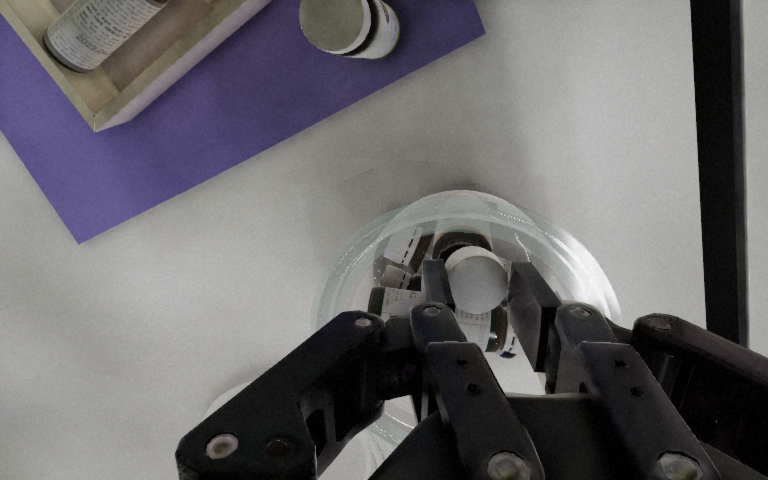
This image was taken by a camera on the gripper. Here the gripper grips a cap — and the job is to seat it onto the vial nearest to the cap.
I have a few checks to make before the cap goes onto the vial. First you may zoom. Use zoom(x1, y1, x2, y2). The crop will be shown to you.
zoom(400, 210, 510, 320)
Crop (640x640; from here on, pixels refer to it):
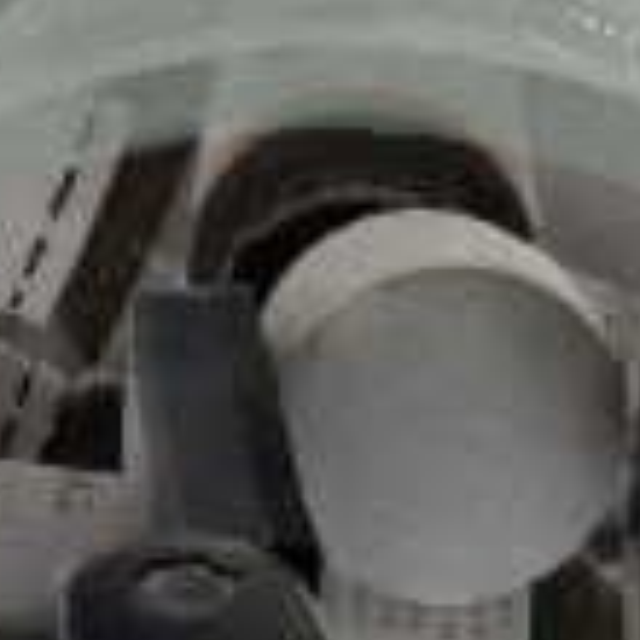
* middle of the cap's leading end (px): [414, 367]
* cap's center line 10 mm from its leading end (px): [440, 418]
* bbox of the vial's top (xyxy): [219, 201, 502, 458]
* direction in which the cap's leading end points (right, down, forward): [0.02, -0.24, 0.97]
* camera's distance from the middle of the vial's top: 18.2 cm
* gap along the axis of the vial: 4.5 mm
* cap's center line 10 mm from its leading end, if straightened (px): [415, 435]
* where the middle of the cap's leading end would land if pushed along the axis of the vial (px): [413, 338]
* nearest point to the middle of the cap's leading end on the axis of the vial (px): [359, 359]
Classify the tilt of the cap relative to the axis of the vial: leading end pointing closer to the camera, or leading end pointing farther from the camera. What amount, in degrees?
farther, 6°
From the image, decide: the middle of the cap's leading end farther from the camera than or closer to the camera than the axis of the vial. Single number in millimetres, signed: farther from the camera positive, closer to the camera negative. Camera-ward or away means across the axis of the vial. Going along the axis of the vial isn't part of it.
+0.4
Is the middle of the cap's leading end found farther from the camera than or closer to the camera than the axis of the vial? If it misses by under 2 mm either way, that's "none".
none
